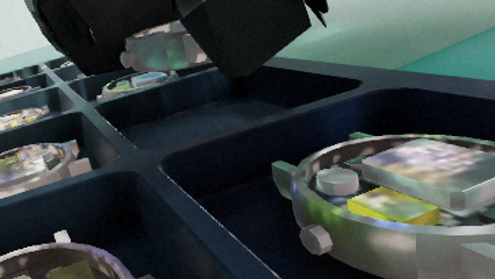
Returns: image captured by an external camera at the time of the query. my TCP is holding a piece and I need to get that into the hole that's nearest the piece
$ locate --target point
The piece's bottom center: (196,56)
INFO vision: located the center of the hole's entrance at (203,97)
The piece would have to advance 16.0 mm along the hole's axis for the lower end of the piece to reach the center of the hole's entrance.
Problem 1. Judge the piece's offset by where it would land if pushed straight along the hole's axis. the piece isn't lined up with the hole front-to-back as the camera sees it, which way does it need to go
back, away from the camera

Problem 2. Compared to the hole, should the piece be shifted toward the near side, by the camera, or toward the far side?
Toward the far side, 14 mm.

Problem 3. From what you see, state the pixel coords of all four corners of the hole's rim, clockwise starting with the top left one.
(91,106), (240,62), (373,82), (144,153)

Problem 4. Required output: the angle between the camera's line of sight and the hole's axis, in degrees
74°

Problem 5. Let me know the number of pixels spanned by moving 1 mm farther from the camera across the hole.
0.8

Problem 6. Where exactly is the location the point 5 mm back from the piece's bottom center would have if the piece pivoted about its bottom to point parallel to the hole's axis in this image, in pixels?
(192,39)

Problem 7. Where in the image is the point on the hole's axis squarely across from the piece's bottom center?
(194,48)

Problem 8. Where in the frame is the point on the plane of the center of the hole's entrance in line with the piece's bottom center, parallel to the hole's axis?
(205,109)
